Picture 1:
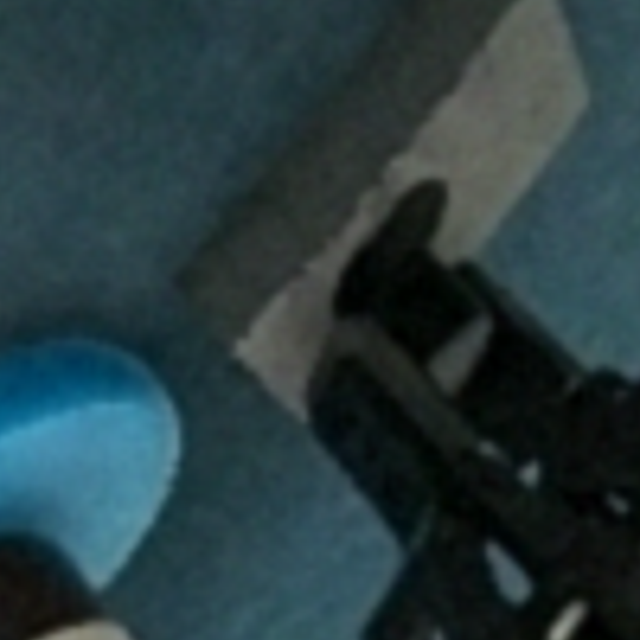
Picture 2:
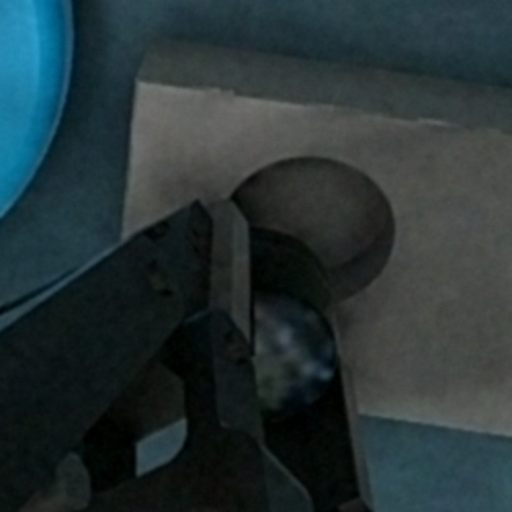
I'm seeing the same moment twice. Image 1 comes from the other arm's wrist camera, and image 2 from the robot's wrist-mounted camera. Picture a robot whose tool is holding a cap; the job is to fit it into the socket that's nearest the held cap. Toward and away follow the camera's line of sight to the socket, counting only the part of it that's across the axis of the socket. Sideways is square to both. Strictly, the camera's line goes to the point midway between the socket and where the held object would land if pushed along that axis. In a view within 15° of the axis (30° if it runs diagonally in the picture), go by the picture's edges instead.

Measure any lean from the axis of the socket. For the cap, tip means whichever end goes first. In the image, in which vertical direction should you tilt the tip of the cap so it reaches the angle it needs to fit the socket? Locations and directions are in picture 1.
Up
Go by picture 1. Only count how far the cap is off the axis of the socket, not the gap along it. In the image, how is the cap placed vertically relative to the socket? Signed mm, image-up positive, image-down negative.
-9 mm
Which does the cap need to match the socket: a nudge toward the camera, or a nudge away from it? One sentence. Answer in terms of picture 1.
It needs a nudge toward the camera.
